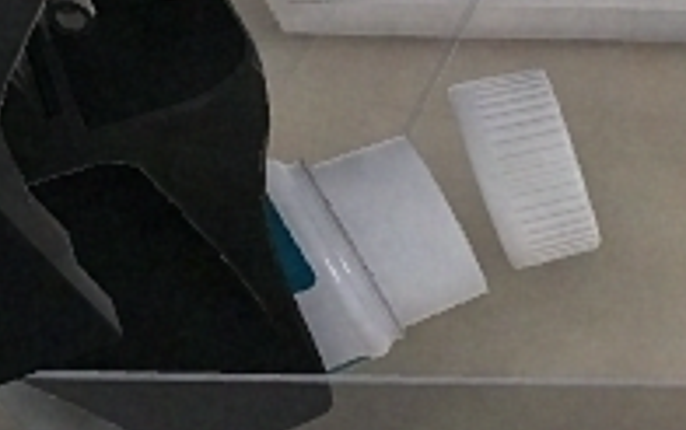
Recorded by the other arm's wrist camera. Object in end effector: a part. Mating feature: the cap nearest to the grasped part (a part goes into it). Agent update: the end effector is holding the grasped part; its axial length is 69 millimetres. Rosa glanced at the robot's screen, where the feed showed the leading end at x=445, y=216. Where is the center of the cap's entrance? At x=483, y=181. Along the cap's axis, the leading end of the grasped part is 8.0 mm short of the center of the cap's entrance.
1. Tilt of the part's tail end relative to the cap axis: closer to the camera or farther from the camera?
closer
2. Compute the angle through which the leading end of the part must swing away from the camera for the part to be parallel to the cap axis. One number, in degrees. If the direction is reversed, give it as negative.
-11
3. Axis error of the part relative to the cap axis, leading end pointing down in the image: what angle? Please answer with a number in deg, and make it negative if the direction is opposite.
-7
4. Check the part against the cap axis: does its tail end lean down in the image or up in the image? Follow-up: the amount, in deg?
down, 7°
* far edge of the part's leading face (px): x=439, y=218
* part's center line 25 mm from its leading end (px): x=307, y=269
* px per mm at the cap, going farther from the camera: 0.3
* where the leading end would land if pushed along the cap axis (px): x=489, y=205
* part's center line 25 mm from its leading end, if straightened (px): x=302, y=250
